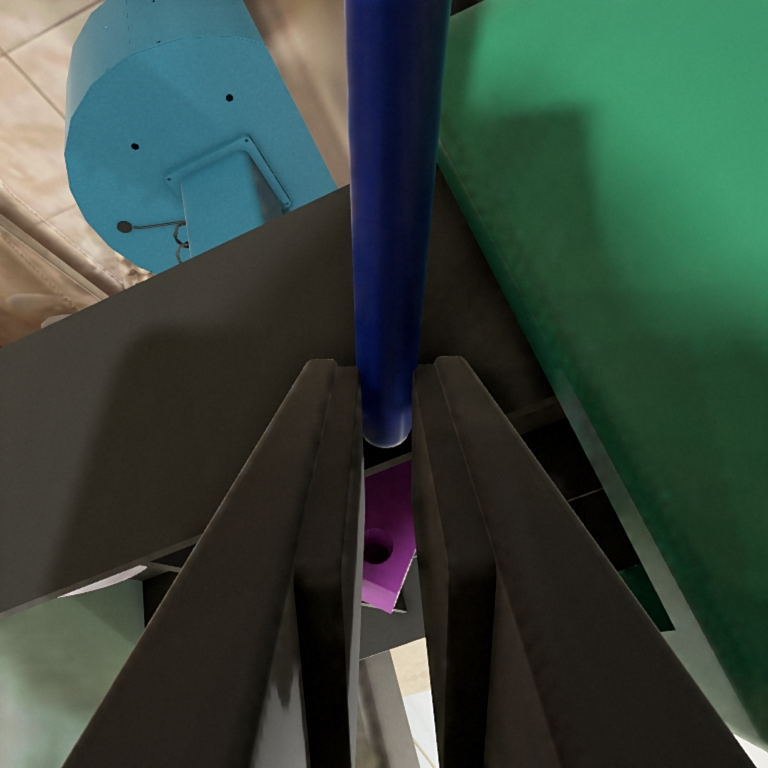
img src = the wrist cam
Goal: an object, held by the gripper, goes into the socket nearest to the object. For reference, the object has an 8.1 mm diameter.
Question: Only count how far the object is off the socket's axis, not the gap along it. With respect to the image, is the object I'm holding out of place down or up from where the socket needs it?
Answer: down
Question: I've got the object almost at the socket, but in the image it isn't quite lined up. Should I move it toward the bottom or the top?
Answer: top
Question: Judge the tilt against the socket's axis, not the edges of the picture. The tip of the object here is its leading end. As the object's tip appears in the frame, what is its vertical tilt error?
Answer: Tip tilted down
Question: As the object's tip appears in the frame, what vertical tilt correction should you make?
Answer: Tip tilted up
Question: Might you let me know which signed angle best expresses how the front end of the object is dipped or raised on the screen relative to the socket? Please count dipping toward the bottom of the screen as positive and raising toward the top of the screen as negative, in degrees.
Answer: +10°
